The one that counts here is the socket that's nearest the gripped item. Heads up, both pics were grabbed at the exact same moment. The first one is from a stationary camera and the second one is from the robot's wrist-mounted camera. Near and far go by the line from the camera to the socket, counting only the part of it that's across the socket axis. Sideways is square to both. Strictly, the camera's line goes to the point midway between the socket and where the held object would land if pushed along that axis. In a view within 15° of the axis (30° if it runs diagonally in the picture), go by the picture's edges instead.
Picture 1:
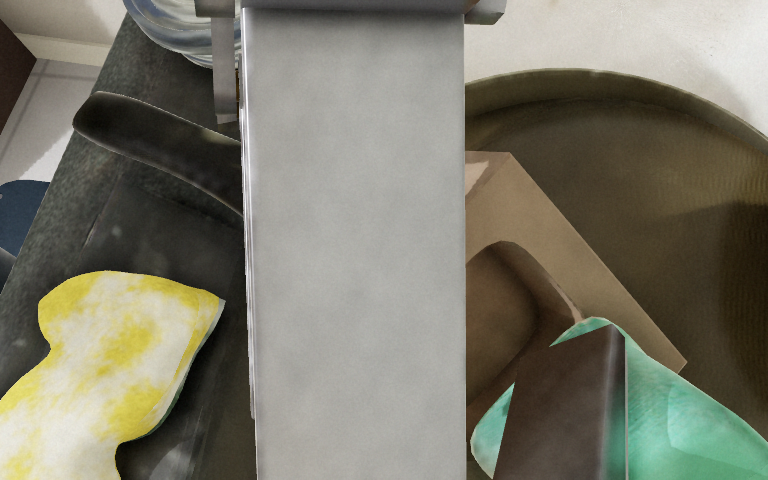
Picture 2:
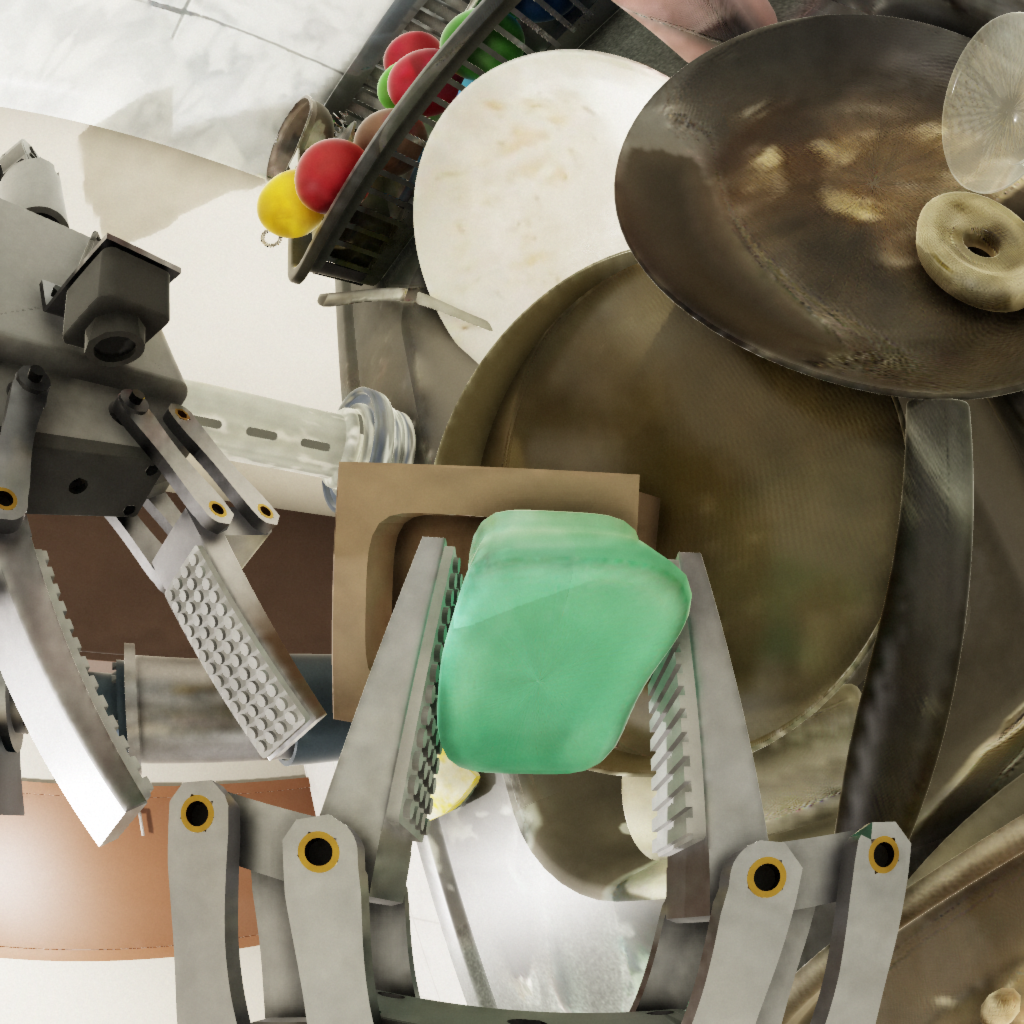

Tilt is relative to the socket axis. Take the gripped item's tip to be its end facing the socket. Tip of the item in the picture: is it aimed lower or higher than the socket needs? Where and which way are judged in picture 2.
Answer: higher

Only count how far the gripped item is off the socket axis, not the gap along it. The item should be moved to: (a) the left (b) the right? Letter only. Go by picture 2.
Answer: a

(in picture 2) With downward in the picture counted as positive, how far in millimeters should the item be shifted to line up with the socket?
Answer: +1.2 mm
